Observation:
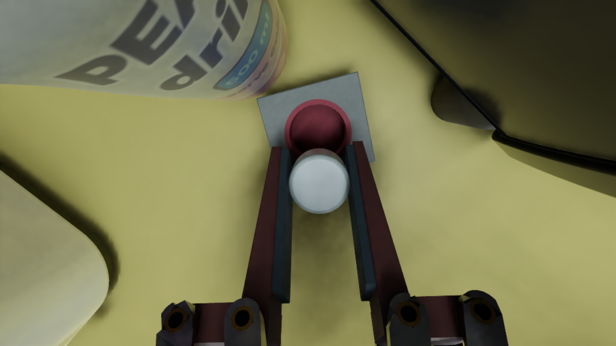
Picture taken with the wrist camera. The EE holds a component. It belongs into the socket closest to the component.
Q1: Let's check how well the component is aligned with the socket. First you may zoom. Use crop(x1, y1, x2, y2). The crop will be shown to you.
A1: crop(200, 60, 420, 280)
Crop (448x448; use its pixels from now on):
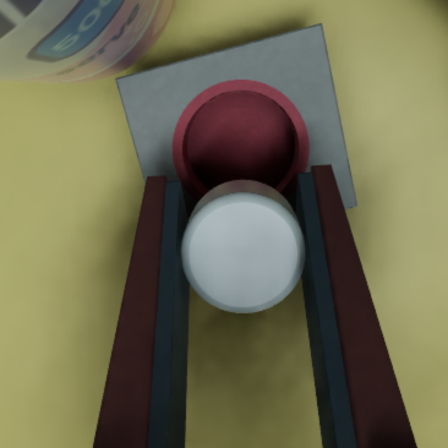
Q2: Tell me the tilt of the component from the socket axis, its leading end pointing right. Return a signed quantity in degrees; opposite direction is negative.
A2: 0
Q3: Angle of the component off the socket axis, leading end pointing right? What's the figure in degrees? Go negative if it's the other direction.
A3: 0
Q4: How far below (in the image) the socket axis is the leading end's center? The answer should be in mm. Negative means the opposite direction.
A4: +18.4
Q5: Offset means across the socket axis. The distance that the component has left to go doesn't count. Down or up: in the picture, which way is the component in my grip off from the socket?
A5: down
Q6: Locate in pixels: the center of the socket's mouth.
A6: x=240, y=150
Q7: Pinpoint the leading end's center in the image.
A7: x=243, y=234
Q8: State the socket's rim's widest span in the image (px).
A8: 118
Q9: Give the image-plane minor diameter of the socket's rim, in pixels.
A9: 116
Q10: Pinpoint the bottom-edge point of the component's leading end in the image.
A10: x=242, y=287
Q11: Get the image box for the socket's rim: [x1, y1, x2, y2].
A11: [182, 90, 298, 207]
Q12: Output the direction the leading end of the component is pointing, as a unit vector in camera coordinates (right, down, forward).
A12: [0.04, -0.20, 0.98]
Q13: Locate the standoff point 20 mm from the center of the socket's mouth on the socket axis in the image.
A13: x=239, y=158
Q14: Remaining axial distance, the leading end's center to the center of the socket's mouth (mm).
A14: Can't tell exactly from nearly end-on: about 6 to 21 mm. A look from the side would help.
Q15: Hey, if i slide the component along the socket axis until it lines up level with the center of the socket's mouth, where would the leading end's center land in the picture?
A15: x=243, y=218
